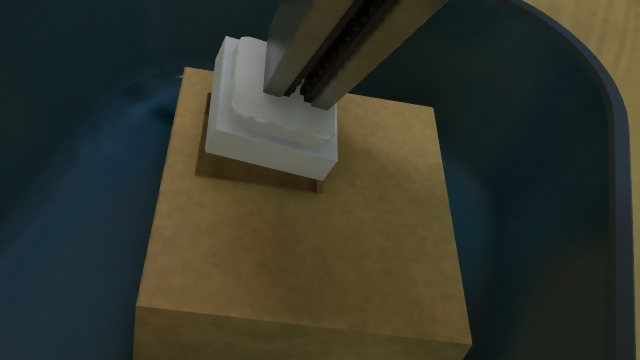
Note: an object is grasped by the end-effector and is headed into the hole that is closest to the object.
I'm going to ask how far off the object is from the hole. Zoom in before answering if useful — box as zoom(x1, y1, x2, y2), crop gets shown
zoom(140, 40, 360, 260)
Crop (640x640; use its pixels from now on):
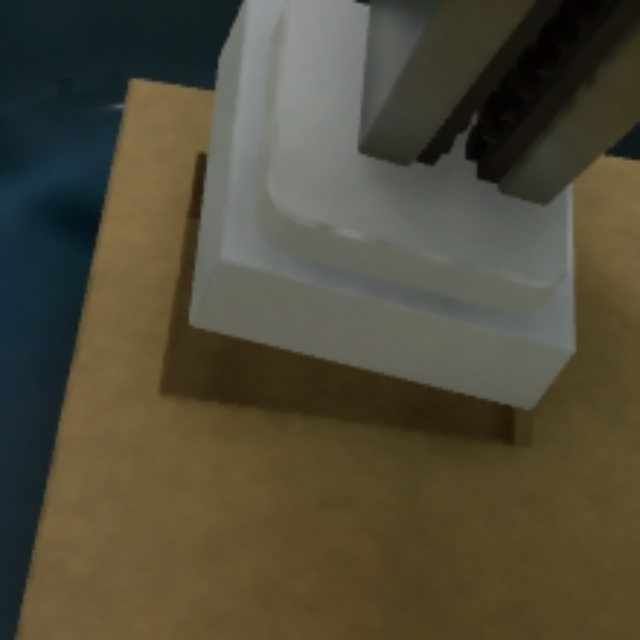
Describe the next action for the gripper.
Tilt the object's top 12 degrees to the left and 7 degrees away from the viewer, pivoting on its leading end. Roll it 2 degrees clockwise, as seen from its top. Then slide it straight in.
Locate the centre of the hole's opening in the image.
(357, 293)
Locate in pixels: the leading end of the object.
(371, 231)
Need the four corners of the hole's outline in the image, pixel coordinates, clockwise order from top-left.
(197, 151), (531, 204), (533, 448), (157, 394)
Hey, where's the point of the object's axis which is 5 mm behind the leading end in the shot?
(391, 197)
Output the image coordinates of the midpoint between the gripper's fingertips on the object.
(465, 72)
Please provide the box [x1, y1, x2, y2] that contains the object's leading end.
[187, 57, 531, 412]
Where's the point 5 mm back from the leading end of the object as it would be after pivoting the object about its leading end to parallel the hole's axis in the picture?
(380, 188)
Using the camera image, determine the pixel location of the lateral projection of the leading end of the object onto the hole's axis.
(370, 230)
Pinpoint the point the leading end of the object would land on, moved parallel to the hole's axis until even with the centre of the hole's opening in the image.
(358, 293)
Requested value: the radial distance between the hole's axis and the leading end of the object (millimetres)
0
